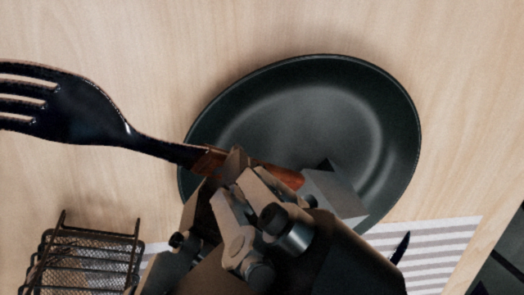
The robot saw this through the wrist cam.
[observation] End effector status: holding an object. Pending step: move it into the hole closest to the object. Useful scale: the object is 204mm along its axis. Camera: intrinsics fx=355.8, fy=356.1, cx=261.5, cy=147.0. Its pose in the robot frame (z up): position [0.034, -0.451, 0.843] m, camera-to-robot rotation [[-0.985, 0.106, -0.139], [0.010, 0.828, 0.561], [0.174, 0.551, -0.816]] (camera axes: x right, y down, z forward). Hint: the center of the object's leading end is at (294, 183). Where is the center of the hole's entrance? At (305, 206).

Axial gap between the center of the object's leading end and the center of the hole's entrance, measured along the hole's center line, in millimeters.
12.7 mm
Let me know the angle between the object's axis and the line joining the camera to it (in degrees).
27
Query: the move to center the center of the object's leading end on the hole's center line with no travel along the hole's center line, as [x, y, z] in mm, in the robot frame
[1.2, 11.6, 10.9]
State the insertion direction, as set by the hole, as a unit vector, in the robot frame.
[-0.65, 0.56, -0.52]
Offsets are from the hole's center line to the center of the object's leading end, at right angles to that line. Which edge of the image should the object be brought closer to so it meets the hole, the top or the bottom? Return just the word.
bottom
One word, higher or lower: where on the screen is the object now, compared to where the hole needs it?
higher
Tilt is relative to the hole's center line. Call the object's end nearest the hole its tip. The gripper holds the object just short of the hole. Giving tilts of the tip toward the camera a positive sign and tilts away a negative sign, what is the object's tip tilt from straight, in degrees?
-2°
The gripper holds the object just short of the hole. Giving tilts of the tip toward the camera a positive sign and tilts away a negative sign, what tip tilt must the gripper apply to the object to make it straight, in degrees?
+2°
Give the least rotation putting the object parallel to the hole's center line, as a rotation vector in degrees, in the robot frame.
[-4, -1, 4]
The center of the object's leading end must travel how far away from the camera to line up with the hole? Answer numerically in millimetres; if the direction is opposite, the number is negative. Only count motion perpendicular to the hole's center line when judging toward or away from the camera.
-0.7
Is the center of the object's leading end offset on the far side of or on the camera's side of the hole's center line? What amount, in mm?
0.7 mm to the far side
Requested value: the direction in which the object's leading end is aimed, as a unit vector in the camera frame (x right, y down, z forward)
[0.52, 0.20, 0.83]
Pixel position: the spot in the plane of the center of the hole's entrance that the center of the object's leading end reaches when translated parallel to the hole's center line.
(303, 183)
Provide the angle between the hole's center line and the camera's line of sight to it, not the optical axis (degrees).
27
